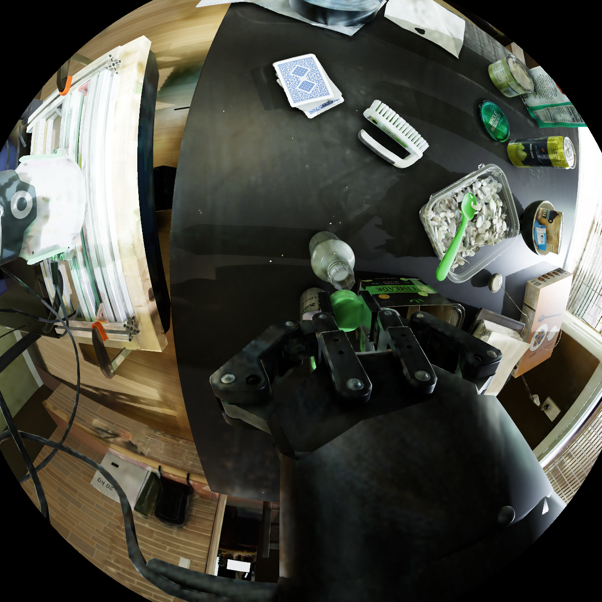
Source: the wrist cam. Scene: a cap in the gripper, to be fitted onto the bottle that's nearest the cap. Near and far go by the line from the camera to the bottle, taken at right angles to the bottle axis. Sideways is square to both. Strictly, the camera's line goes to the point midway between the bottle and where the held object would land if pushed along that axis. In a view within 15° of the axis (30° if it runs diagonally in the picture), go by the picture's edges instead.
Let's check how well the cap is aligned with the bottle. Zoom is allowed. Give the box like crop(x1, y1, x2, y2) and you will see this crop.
crop(300, 260, 400, 360)
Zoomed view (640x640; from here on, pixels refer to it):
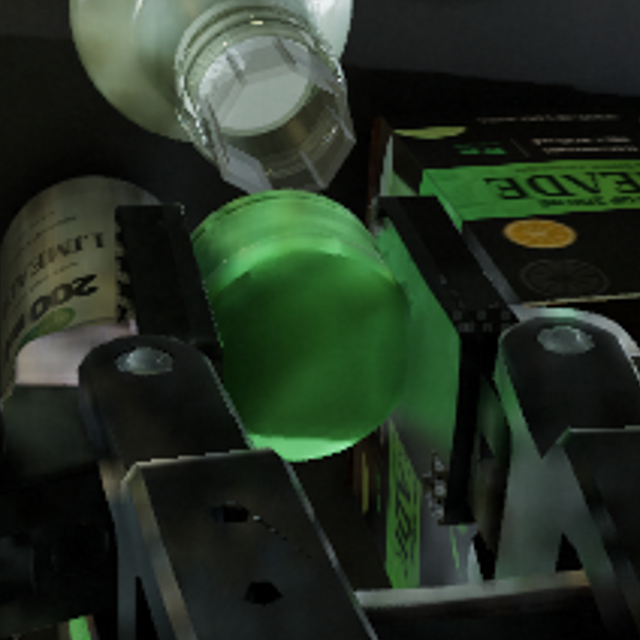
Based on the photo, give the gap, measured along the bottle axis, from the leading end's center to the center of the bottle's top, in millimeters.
34.0 mm
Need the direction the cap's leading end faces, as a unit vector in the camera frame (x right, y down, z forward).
[-0.01, -0.41, 0.91]
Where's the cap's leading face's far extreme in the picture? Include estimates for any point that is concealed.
(316, 375)
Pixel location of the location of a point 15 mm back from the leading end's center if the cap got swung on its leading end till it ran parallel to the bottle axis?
(300, 351)
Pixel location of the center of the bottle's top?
(283, 134)
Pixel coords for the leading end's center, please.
(276, 290)
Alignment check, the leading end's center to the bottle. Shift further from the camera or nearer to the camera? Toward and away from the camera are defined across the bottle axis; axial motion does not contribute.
Nearer
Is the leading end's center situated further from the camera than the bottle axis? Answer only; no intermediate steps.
Yes
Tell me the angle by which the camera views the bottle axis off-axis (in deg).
22.3°
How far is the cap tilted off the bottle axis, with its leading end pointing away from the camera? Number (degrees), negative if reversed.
0.2
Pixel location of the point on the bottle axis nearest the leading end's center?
(338, 234)
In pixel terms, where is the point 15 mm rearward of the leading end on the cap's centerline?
(300, 351)
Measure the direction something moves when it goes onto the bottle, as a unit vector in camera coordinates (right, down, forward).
[-0.01, -0.41, 0.91]
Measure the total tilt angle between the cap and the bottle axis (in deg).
0.3°
